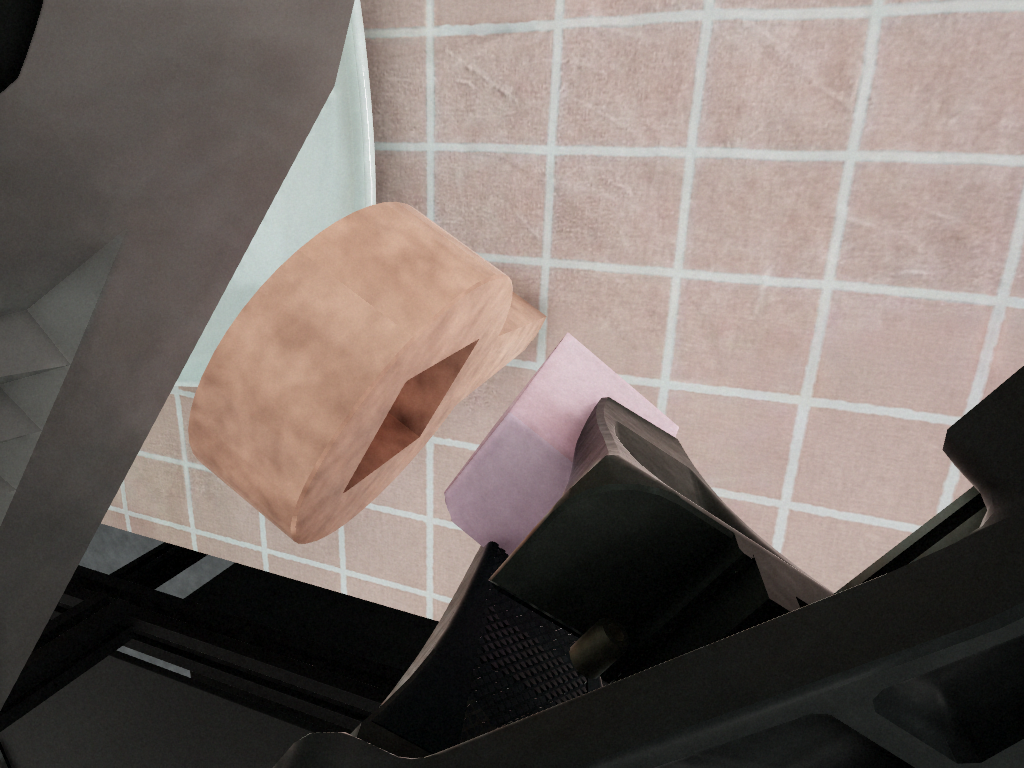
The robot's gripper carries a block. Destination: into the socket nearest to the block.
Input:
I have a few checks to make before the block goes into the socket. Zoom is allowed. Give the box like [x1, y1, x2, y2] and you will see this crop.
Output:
[220, 150, 650, 580]
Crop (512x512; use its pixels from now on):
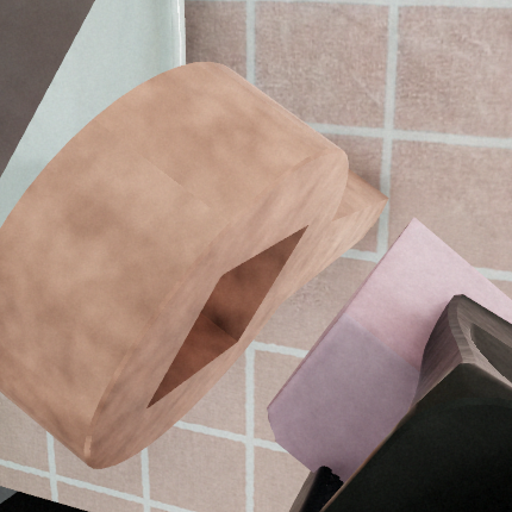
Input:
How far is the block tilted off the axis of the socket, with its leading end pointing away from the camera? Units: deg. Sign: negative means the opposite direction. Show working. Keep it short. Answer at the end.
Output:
If it were straight, the block would be seen about 83° from end-on
It's seen about 91° from end-on
Its rear end leans 91 - 83 = 8° further from the camera, so its leading end points nearer to the camera
So: -8
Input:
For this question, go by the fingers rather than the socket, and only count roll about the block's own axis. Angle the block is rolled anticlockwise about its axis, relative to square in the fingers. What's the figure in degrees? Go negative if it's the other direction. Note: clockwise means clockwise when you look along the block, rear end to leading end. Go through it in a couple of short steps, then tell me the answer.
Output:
Across its leading end, its midline runs from (293, 372) to (384, 256)
Square in the fingers, that would run from (286, 381) to (389, 249)
So it's rolled about 11° anticlockwise
So: 11
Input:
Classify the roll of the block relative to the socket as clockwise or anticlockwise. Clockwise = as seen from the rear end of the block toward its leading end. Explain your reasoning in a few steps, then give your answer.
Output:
Across its leading end, its midline runs from (293, 372) to (384, 256)
Matched to the socket, that would run from (287, 379) to (389, 249)
So it's rolled about 10° anticlockwise
So: Anticlockwise
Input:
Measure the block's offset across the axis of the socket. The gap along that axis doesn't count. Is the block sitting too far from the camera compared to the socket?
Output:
No
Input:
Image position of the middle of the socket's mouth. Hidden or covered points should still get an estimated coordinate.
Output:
(231, 312)
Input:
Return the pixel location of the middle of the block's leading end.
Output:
(335, 318)
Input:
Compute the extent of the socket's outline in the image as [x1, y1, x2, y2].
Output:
[145, 224, 309, 410]
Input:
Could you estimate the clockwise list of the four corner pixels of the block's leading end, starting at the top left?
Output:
(413, 216), (348, 304), (252, 425), (326, 327)
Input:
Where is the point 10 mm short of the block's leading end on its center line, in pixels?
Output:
(377, 350)
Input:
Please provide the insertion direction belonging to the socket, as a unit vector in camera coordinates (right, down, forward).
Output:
[-0.79, -0.60, 0.13]
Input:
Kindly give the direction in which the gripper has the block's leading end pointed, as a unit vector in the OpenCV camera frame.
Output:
[-0.79, -0.61, 0.01]
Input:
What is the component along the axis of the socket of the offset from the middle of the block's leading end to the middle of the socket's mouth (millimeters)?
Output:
20.2
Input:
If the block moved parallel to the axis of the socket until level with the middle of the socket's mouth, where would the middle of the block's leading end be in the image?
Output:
(252, 254)
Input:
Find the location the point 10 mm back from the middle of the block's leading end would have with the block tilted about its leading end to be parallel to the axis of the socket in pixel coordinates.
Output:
(377, 350)
